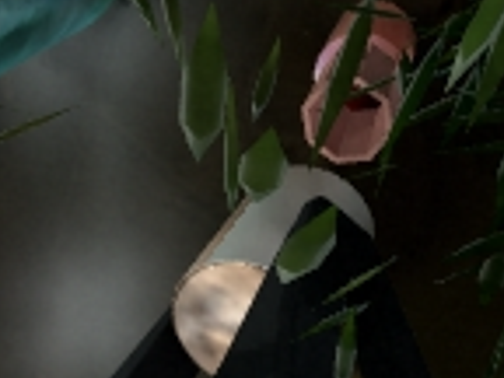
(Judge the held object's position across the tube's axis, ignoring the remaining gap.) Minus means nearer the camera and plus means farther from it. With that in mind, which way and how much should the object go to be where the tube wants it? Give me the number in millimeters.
-12 mm
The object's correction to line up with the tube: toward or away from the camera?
Toward
